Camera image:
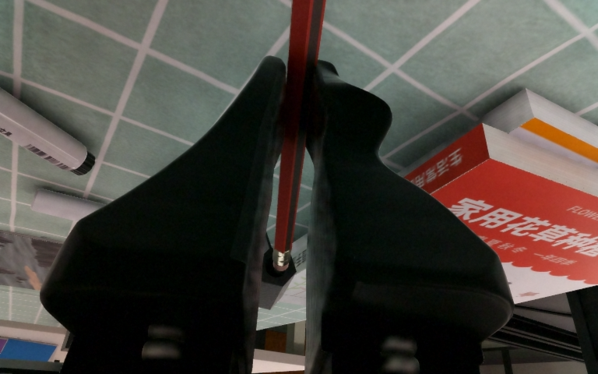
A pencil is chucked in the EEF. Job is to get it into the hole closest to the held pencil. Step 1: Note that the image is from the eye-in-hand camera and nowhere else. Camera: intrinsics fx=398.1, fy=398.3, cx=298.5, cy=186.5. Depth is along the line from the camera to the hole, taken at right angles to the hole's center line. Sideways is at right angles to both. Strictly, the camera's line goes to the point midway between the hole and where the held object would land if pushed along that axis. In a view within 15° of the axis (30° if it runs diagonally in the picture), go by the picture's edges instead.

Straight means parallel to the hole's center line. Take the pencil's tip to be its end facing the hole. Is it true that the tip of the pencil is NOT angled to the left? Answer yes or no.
yes

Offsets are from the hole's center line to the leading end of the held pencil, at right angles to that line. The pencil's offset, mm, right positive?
1.5 mm

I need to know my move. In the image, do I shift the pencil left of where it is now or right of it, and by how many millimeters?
Left of it, 1.5 mm

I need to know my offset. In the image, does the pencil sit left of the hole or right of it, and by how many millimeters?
Right of it, 1.5 mm

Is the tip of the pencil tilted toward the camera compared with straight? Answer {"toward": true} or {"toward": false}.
{"toward": true}

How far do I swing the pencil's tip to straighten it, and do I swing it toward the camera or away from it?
7.9°, away from the camera
